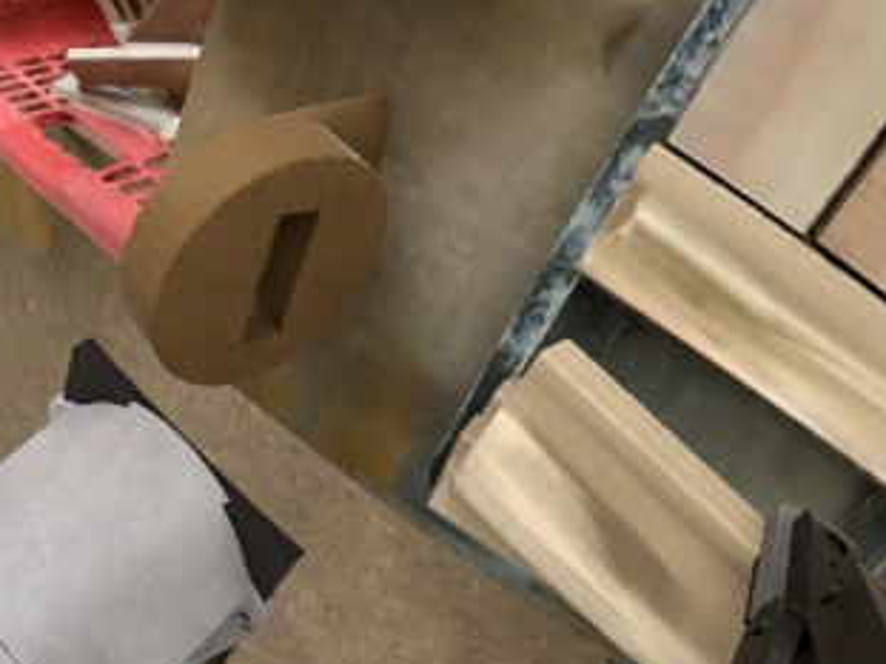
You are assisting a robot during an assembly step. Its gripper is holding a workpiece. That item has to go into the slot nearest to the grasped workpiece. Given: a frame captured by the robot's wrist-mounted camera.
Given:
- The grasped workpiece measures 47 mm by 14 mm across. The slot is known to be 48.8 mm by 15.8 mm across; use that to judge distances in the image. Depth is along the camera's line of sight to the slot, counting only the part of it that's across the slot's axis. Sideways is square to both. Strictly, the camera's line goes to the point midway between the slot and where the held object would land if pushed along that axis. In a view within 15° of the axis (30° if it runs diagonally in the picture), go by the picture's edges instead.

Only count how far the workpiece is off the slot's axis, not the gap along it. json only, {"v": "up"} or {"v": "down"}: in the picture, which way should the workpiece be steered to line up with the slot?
{"v": "down"}

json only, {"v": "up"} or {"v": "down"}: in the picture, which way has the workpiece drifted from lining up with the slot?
{"v": "up"}

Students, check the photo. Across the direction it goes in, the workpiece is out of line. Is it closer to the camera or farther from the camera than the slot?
Closer

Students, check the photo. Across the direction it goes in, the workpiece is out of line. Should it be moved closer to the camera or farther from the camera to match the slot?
Farther

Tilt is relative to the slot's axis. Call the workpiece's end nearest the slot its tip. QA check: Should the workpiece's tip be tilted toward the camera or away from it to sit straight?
The tip should be tilted 4° away from the camera.

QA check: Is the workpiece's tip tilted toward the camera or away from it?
The tip is tilted 4° toward the camera.

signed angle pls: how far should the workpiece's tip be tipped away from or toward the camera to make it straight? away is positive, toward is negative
+4°
